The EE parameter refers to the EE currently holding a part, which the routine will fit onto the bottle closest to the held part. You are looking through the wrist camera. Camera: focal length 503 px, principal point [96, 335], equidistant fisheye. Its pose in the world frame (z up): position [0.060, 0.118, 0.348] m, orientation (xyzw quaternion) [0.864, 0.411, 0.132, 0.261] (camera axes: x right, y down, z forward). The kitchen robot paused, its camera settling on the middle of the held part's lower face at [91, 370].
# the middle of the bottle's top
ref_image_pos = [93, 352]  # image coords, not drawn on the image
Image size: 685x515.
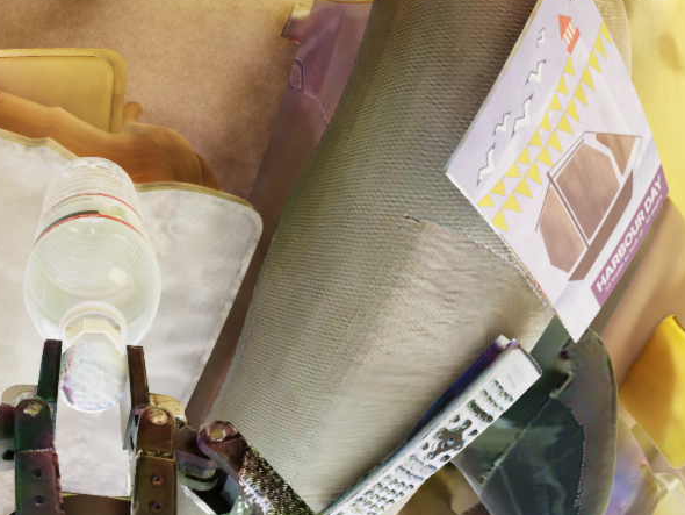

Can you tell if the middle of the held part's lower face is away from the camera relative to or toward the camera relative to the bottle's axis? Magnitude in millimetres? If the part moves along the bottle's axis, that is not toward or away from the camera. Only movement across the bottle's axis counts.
away, 5.9 mm

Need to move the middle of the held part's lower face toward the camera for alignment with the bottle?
yes

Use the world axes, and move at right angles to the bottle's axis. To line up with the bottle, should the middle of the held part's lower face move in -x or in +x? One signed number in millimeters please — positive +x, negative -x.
-4.1

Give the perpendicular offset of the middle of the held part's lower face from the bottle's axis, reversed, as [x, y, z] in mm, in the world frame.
[-4.1, 4.2, 0.0]

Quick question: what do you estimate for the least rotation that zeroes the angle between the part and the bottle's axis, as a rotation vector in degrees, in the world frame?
[0, 1, 0]

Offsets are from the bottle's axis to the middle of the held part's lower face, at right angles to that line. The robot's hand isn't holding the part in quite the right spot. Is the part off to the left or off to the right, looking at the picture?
It's off to the left.

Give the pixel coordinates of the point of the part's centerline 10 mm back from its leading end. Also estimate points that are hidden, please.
[91, 386]

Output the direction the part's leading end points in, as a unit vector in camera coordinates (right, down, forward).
[-0.01, -0.55, 0.84]

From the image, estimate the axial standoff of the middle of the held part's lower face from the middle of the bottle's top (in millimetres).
3.5 mm

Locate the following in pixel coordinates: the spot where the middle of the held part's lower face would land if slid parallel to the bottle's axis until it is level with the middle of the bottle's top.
[91, 364]

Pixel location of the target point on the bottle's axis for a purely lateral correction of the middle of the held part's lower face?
[93, 357]

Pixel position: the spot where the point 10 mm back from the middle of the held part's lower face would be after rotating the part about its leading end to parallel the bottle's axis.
[91, 386]

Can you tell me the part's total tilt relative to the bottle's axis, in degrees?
1°

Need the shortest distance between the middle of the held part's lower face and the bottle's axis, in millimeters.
5.9 mm
